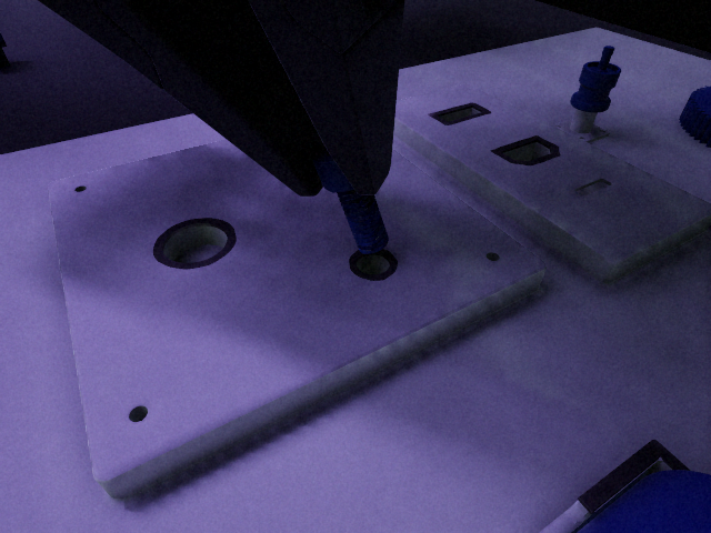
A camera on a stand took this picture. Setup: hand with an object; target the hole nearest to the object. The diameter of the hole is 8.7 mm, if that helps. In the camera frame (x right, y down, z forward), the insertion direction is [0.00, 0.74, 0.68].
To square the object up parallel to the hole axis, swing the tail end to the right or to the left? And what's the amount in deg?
18 degrees right

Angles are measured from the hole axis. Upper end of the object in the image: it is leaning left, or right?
left

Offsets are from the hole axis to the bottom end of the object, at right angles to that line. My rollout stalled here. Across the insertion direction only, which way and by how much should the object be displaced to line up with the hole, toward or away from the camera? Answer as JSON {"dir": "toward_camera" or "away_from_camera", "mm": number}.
{"dir": "toward_camera", "mm": 2.7}

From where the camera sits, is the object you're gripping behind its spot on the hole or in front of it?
Behind

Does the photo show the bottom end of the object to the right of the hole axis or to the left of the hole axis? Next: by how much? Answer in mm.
0.1 mm left

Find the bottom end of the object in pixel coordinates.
(373, 243)

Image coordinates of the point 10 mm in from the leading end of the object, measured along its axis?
(362, 212)

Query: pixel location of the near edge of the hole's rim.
(372, 274)

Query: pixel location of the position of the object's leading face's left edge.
(357, 246)

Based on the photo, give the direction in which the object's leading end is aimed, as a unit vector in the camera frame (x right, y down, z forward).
[0.30, 0.73, 0.61]

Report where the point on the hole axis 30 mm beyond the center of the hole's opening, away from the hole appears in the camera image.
(377, 159)

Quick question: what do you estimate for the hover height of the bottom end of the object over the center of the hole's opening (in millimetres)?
4.3

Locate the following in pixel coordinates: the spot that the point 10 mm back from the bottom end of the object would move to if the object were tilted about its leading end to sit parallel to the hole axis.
(374, 211)

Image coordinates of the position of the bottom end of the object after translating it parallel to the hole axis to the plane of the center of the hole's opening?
(372, 256)
